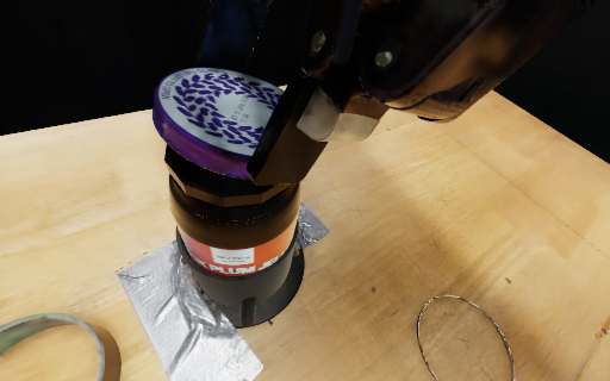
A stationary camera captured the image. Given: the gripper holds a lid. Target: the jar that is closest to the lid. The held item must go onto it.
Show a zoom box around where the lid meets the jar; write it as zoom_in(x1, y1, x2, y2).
zoom_in(90, 0, 390, 300)
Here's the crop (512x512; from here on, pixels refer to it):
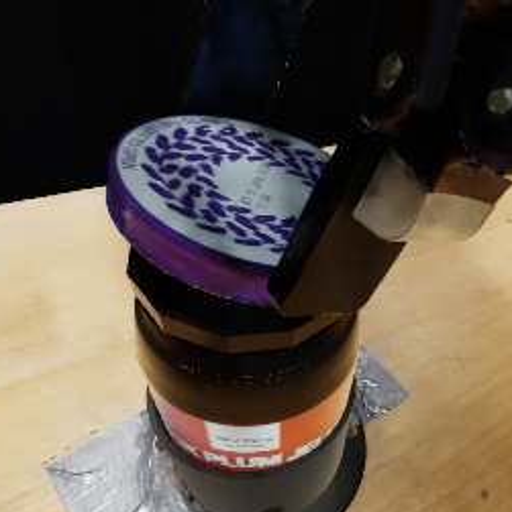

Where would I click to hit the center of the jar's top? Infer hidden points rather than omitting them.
(249, 246)

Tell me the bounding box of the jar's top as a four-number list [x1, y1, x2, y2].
[127, 180, 360, 336]

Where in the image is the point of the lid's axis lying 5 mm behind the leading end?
(263, 197)

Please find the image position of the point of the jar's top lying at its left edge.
(125, 247)

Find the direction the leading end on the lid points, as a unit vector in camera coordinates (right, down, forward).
[-0.35, 0.67, 0.65]

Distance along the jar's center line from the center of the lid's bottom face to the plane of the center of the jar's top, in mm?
10 mm

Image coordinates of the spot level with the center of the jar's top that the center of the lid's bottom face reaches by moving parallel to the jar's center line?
(260, 244)

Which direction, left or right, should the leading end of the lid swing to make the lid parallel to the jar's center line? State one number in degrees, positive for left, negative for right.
-12.8

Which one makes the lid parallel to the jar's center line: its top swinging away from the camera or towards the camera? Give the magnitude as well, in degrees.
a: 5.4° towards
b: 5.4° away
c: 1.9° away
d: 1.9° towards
a

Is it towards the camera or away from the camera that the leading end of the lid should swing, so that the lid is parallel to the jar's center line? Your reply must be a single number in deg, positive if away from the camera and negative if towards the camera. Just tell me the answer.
5.4
